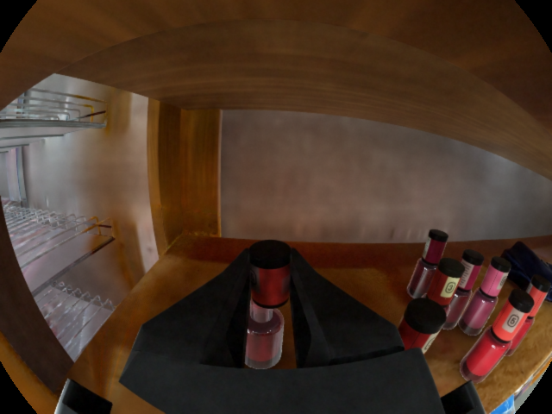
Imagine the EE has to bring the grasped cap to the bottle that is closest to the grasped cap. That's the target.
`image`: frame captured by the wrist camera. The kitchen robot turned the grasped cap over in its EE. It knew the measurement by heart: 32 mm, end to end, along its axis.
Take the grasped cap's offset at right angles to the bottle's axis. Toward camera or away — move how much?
2.8 mm toward the camera.
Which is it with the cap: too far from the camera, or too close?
Too far from the camera, 2.8 mm.
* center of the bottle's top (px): (261, 301)
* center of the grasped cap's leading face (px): (270, 296)
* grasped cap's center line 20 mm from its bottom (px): (270, 267)
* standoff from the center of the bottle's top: 2.1 mm
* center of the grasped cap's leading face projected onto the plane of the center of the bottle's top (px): (270, 298)
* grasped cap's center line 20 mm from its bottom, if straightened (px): (272, 267)
